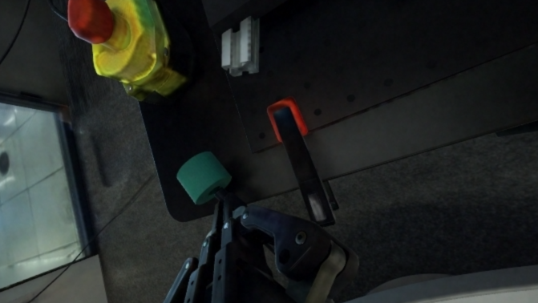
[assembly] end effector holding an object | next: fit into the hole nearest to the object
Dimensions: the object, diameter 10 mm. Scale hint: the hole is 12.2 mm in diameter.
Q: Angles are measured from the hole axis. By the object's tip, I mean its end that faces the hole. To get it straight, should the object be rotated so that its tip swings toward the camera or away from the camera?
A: Away from the camera

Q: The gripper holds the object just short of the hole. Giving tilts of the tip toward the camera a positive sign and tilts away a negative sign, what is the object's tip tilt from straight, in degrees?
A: +16°

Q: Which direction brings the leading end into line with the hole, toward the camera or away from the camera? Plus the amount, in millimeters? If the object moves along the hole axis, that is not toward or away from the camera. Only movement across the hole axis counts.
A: Can't tell exactly from this view: somewhere between 8.0 mm toward and 6.0 mm away. A closer look or another angle would help.

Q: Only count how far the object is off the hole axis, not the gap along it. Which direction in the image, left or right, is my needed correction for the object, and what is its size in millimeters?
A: Left, 2.3 mm

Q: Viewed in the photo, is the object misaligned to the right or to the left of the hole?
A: Right

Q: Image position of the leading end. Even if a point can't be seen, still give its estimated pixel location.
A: [217, 190]

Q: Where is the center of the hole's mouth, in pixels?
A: [214, 190]

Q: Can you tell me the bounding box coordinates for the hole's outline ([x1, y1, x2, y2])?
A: [208, 186, 219, 195]

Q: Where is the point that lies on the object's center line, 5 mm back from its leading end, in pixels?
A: [221, 194]

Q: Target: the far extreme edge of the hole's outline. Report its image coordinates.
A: [215, 192]

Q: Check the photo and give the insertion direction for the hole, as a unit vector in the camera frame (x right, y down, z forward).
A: [-0.62, -0.73, 0.30]

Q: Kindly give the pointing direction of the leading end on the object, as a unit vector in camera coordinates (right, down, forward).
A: [-0.71, -0.70, 0.00]

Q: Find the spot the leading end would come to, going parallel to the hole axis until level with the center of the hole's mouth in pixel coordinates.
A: [216, 189]
